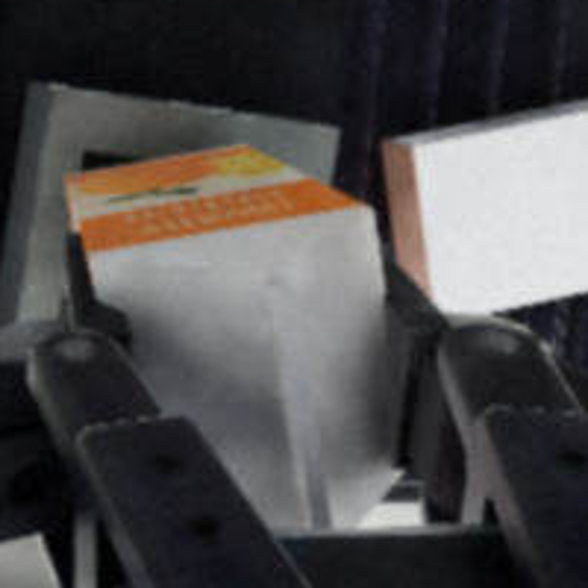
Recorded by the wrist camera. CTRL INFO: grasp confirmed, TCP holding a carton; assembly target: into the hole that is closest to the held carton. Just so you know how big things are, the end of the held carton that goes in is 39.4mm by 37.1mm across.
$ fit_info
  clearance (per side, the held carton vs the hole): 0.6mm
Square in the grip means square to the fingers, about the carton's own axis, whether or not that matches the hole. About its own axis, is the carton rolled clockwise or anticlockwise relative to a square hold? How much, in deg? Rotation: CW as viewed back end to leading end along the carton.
Anticlockwise, 9°
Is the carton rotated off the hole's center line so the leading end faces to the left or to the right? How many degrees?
Right, 8°
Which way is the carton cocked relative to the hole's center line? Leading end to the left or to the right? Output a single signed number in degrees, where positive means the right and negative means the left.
8
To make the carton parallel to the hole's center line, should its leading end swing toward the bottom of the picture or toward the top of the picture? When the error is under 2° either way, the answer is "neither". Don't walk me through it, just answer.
neither
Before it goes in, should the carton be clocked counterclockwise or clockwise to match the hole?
clockwise
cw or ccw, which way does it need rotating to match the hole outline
cw
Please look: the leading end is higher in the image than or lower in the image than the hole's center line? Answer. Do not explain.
Higher
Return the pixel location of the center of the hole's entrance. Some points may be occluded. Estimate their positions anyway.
(158, 246)
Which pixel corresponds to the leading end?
(168, 243)
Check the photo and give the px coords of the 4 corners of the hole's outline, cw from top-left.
(83, 150), (259, 174), (231, 340), (57, 320)
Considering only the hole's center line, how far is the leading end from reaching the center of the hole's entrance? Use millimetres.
8 mm
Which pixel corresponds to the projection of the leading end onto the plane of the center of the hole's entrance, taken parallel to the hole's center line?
(157, 236)
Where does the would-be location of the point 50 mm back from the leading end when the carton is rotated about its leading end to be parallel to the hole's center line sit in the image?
(255, 302)
